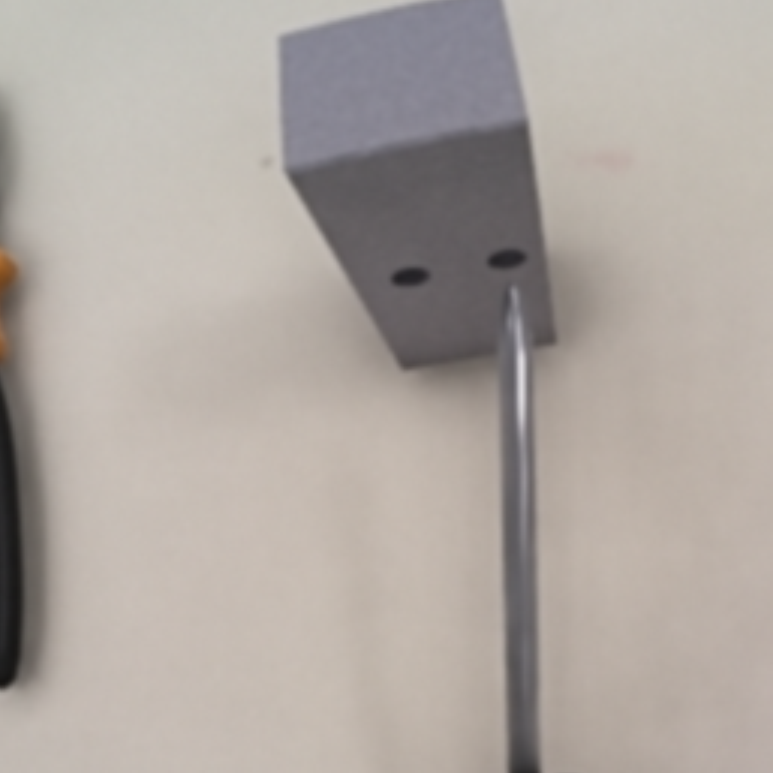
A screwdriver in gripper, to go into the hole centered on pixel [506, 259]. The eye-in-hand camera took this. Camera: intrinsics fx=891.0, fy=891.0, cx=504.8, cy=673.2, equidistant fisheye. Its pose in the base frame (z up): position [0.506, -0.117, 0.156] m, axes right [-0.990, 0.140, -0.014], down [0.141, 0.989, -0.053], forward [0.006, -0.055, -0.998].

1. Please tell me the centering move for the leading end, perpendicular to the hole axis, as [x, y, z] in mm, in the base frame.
[-0.3, 0.0, -9.3]

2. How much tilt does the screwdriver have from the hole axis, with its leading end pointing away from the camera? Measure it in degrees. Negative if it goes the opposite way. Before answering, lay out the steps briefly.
If it were straight, the screwdriver would be seen about 62° from end-on
It's seen about 72° from end-on
Its rear end leans 72 - 62 = 10° away from the camera, so its leading end points towards the camera
=> -10

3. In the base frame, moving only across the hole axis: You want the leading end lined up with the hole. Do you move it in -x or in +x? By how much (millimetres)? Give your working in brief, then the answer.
Move right ≈ -0.4 mm, along [-1.00, 0.00, 0.07]
Move away from the camera ≈ 9.3 mm, along [-0.07, 0.00, -1.00]
x: -0.4 × -1.0 + 9.3 × -0.07 = -0.3 mm
=> -x, 0.3 mm

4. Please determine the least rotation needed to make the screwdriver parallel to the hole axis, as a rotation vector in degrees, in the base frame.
[11, 0, 7]

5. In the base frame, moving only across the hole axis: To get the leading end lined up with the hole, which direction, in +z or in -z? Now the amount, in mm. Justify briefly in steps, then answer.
Move right ≈ -0.4 mm, along [-1.00, 0.00, 0.07]
Move away from the camera ≈ 9.3 mm, along [-0.07, 0.00, -1.00]
z: -0.4 × 0.07 + 9.3 × -1.0 = -9.3 mm
=> -z, 9.3 mm

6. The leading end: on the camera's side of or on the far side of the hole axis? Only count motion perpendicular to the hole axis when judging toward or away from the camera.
Camera's side

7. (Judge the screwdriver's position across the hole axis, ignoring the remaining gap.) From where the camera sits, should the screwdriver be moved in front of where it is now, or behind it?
behind

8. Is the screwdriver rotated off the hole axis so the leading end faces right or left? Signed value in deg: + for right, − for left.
8
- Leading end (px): (513, 284)
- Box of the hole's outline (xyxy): [487, 249, 526, 269]
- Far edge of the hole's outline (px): (508, 268)
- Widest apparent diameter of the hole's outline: 40 px
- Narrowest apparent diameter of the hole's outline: 19 px
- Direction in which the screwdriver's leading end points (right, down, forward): [-0.02, -0.99, -0.13]
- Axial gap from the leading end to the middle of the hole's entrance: 9.3 mm
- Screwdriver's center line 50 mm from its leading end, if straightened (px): (571, 649)
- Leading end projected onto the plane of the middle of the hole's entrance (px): (504, 227)
